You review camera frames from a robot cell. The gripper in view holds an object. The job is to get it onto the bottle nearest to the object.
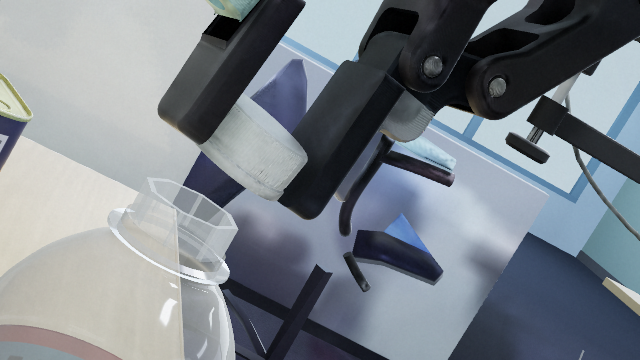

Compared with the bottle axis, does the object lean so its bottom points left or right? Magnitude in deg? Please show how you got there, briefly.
Bottom at (228,159)
10 mm back along its center line: (257,126)
If it were straight, that would be at (249,121)
The difference has a component of 8.9 px right
At about 4.43 px/mm, that's 8.9 / 4.43 = 2.0 mm
Its top leans asin(2.0 / 10) = 12° that way, so its bottom points left
So: left, 12°
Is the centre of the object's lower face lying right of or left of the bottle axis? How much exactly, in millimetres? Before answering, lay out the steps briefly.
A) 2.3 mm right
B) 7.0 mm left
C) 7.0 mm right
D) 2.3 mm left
Bottom at (228,159), bottle at (192,203)
Gap along the axis ≈ 12.2 mm
Pushed straight on, it lands at (203,204)
Its miss has a component of 10.3 px right
Scale that way ≈ 4.4 px/mm
Offset = 10.3 / 4.4 = 2.3 mm
So: A
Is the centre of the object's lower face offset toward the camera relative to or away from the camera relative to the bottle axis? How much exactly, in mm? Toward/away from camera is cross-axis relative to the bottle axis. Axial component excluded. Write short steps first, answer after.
Bottom at (228,159), bottle at (192,203)
Gap along the axis ≈ 12.2 mm
Pushed straight on, it lands at (203,204)
Its miss has a component of 3.8 px away from the camera
Scale that way ≈ 1.08 px/mm
Offset = 3.8 / 1.08 = 3.5 mm
So: away, 3.5 mm
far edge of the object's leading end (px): (234,149)
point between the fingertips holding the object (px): (233,167)
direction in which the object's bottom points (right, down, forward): [-0.66, 0.74, 0.14]
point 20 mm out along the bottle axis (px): (234,127)
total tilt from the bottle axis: 12°
